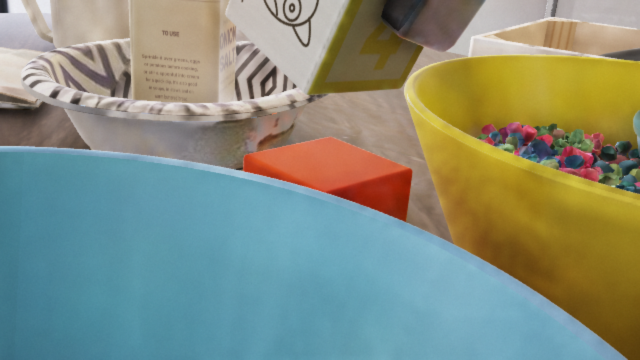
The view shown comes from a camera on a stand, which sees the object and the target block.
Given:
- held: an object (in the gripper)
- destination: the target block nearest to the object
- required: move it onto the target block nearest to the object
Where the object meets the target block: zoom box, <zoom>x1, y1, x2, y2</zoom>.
<zoom>160, 0, 500, 340</zoom>
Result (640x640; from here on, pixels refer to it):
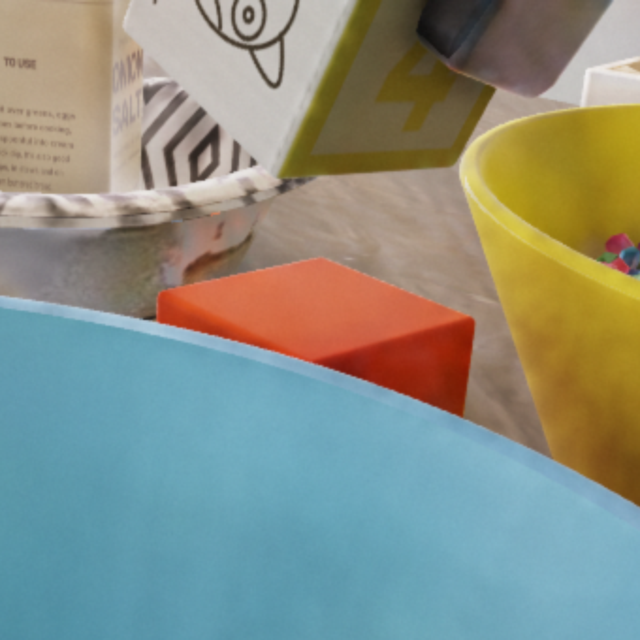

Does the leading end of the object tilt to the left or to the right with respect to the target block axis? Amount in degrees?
Left, 18.8°

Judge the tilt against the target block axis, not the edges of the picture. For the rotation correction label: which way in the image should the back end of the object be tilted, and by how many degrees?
Left, 18.8°

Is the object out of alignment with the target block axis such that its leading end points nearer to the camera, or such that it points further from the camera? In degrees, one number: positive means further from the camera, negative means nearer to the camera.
+12.8

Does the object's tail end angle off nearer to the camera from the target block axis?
Yes

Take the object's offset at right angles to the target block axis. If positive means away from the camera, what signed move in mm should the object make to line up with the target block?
+2.6 mm

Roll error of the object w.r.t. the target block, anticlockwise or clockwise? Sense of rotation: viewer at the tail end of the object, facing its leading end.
Anticlockwise

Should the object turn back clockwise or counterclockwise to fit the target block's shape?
clockwise

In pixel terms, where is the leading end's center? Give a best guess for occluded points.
(290, 101)

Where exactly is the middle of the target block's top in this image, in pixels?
(316, 302)

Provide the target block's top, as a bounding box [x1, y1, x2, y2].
[152, 252, 481, 366]

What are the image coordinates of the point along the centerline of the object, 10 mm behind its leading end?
(325, 23)

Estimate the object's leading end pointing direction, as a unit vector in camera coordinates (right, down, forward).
[-0.38, 0.75, 0.53]

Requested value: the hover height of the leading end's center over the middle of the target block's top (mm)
25.1 mm

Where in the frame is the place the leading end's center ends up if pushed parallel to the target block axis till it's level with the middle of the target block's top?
(276, 307)

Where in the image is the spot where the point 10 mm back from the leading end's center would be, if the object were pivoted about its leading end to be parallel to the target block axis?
(296, 12)
